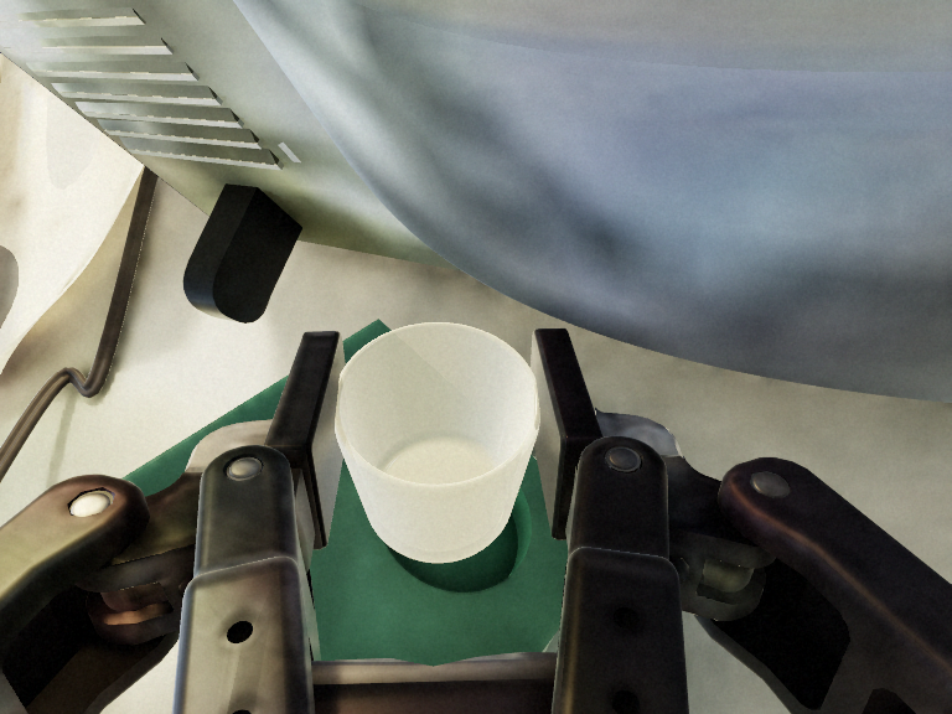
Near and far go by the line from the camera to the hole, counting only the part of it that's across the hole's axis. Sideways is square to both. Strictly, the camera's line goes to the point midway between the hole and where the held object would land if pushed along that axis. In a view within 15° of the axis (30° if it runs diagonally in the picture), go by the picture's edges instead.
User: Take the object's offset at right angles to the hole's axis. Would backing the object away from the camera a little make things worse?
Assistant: No

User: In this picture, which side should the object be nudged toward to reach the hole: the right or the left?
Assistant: It should be nudged toward the right.

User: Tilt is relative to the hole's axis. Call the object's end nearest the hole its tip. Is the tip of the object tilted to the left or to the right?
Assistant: The tip is tilted to the right.

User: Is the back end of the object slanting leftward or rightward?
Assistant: It slants leftward.
